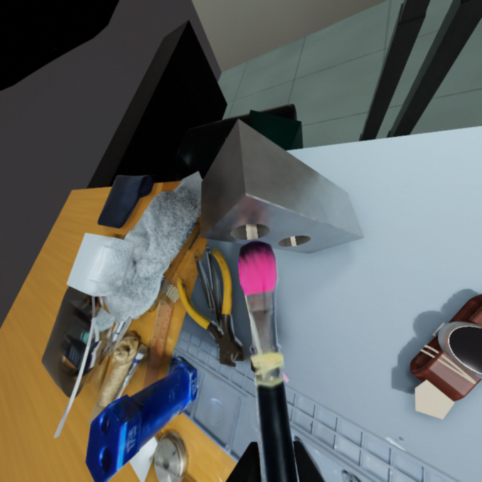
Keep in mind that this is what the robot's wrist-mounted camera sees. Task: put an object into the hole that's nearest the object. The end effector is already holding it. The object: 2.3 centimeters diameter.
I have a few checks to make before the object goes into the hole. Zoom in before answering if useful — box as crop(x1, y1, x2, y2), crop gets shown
crop(140, 190, 380, 430)
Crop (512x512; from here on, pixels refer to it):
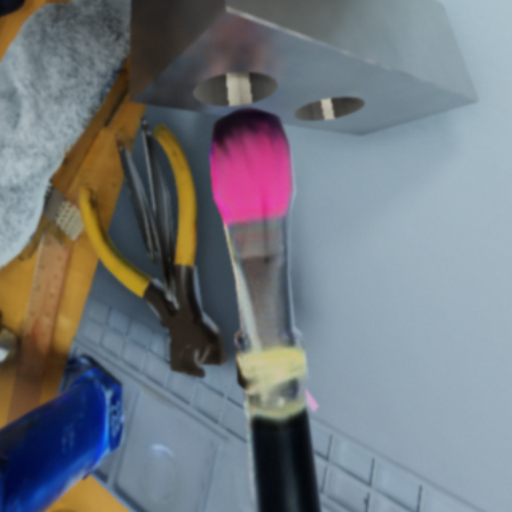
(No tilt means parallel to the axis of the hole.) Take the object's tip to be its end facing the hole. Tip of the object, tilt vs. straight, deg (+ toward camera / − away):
-2.3°
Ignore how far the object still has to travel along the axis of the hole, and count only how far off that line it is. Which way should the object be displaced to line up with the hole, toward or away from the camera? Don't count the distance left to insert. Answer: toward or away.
toward
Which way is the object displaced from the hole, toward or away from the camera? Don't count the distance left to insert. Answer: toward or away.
away
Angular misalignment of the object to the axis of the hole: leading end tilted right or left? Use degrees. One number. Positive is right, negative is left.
0.5
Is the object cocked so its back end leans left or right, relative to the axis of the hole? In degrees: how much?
0.5 degrees left
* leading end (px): [245, 112]
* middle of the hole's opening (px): [235, 91]
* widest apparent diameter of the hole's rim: 85 px
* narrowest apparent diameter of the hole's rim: 33 px
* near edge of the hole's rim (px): [232, 72]
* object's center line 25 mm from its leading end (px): [254, 198]
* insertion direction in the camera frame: [-0.07, -0.94, 0.34]
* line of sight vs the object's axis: 68.9 degrees
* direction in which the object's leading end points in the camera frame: [-0.06, -0.92, 0.38]
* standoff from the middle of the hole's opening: 0.44 cm
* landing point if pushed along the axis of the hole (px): [244, 98]
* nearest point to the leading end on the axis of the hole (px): [237, 105]
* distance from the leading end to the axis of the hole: 0.71 cm
